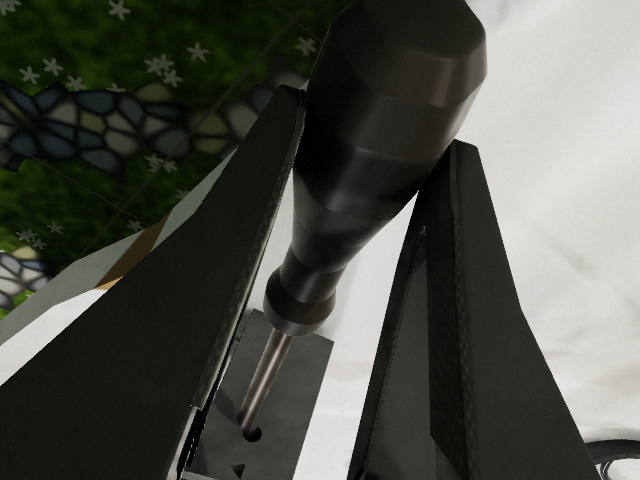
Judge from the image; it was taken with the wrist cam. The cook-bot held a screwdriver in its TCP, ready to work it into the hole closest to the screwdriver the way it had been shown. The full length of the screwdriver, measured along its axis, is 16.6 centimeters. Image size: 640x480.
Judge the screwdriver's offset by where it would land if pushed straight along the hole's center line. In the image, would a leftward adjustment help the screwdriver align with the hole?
No
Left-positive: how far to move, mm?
-4 mm
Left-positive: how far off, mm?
4 mm
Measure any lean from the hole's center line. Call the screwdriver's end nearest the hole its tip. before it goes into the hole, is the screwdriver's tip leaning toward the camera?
no
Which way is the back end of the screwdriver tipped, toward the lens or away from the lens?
Toward the lens
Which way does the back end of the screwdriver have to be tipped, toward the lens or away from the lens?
Away from the lens
